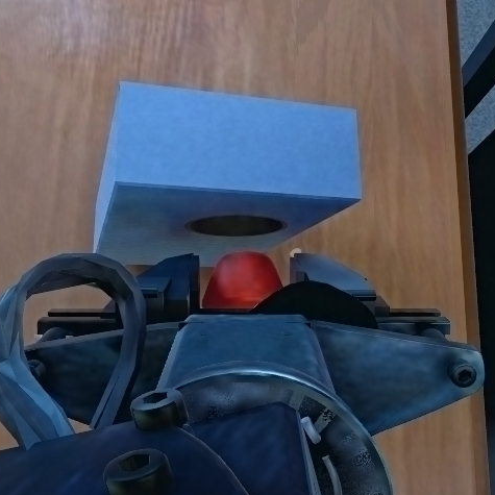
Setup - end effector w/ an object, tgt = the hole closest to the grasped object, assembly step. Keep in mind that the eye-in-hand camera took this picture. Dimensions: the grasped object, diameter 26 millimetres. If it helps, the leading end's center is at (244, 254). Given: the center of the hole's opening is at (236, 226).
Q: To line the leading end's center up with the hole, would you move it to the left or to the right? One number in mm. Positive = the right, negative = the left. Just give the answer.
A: -2.6
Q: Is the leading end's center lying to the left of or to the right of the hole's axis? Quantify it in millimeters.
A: 2.6 mm right
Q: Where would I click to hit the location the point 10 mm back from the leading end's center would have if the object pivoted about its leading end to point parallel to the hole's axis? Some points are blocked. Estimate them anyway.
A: (245, 286)
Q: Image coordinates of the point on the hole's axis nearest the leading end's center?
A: (236, 249)
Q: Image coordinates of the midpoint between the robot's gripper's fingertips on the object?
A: (245, 287)
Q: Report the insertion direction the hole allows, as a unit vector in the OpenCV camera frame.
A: [-0.01, -0.97, 0.26]
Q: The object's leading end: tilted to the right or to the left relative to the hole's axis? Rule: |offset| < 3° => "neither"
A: neither
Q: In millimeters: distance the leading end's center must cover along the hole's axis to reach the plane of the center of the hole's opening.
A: 6.9 mm
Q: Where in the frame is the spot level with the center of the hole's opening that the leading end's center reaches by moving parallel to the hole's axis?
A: (244, 232)
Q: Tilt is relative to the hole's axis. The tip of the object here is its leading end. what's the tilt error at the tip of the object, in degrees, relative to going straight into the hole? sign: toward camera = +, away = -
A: -5°
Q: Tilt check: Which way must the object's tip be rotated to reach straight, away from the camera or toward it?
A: The tip must be rotated 5° toward the camera.
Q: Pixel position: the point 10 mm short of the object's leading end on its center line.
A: (245, 286)
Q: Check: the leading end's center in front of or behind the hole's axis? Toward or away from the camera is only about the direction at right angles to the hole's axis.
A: behind
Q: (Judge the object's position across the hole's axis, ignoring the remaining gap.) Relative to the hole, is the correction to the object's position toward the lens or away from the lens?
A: Toward the lens
